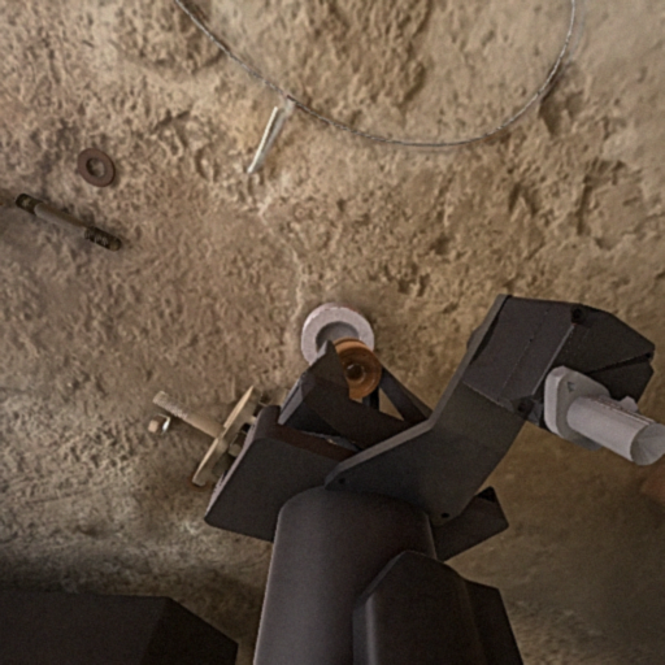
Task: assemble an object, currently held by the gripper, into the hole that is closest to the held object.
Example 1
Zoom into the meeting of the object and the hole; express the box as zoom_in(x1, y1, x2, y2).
zoom_in(270, 260, 400, 390)
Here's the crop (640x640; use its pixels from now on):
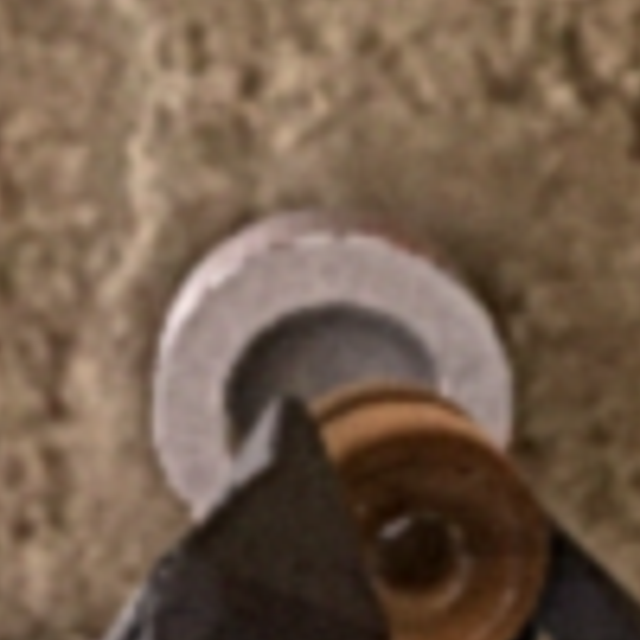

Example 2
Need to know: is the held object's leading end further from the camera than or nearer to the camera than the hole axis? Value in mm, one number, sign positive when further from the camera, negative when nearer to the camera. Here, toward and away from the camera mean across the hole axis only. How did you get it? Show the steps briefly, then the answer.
Leading end at (376, 495), hole at (334, 412)
Gap along the axis ≈ 24.9 mm
Pushed straight in, it lands at (362, 431)
Its miss has a component of 23.9 px further from the camera
Scale that way ≈ 6.15 px/mm
Offset = 23.9 / 6.15 = 3.9 mm
Answer: +3.9

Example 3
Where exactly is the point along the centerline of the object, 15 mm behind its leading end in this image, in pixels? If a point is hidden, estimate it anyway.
(399, 532)

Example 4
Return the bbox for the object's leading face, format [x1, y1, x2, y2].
[256, 377, 494, 608]

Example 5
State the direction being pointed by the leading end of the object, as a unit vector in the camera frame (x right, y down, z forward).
[-0.14, -0.23, 0.96]

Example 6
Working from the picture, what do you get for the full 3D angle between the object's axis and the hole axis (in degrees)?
7
